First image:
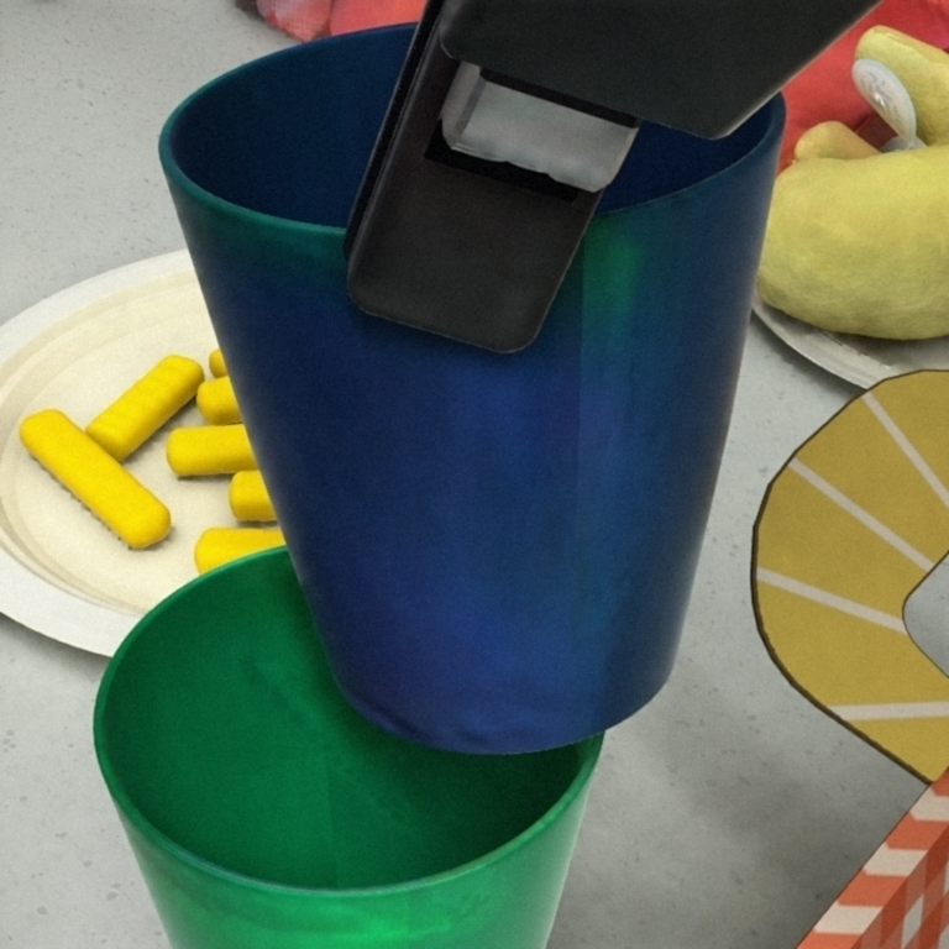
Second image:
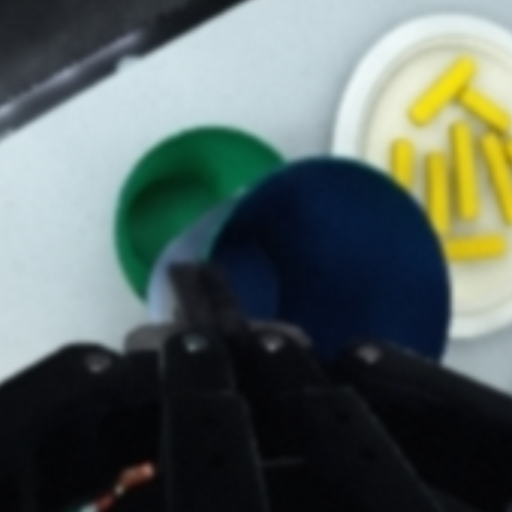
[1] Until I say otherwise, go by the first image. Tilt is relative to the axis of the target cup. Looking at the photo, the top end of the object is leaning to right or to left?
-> left
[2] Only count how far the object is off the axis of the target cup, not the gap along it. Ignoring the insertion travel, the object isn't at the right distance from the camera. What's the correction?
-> Move it farther from the camera.
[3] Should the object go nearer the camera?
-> No
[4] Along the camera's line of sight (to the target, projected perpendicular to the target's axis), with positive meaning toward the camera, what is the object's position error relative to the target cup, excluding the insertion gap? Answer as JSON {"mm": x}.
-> {"mm": 5}
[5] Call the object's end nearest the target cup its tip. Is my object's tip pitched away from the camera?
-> No.
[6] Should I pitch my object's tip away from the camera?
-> Yes.
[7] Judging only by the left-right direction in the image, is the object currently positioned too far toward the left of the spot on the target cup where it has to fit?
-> No
